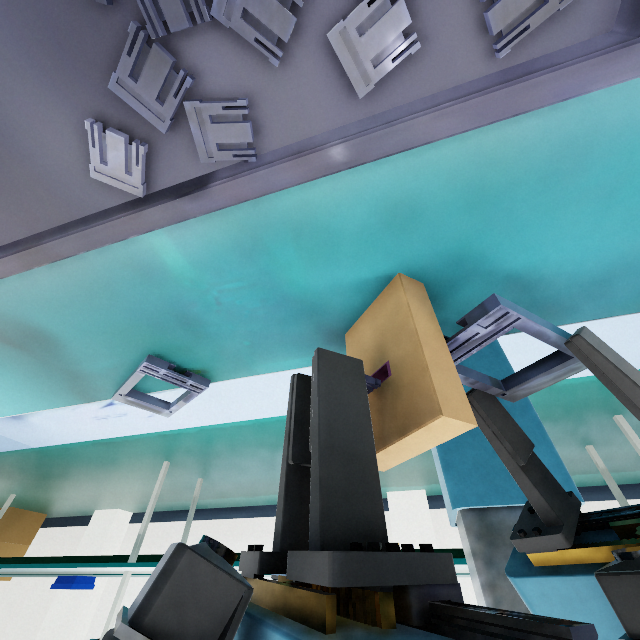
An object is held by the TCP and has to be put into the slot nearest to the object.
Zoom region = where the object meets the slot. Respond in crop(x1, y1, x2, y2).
crop(320, 330, 430, 440)
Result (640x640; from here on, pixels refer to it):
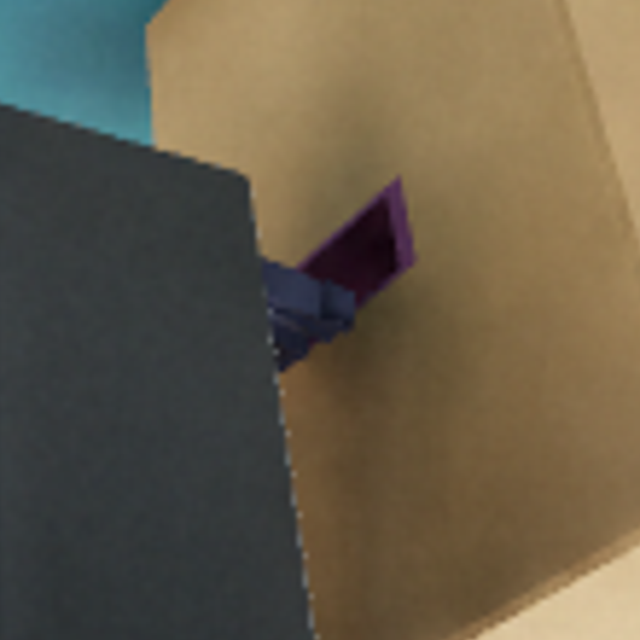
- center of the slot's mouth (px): [317, 294]
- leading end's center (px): [290, 349]
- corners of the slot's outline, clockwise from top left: [244, 318], [386, 194], [400, 267], [252, 389]
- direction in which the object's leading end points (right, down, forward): [0.87, 0.42, 0.25]
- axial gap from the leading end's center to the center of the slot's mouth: 2.5 mm
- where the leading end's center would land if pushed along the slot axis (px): [314, 357]
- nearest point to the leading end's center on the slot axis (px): [293, 287]
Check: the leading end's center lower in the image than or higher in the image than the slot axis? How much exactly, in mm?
lower, 5.3 mm
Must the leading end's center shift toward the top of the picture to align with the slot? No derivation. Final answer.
yes
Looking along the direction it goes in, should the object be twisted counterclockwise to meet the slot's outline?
Yes.
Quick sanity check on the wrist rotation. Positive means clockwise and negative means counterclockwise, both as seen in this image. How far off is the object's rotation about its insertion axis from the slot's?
7°
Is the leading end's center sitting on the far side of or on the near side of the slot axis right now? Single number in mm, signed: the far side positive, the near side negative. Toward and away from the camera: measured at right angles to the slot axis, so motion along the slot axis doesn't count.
-2.1
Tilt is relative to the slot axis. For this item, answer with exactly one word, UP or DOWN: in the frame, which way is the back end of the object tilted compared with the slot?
UP
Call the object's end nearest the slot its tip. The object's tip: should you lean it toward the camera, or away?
away
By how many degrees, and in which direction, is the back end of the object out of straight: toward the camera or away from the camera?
3°, away from the camera
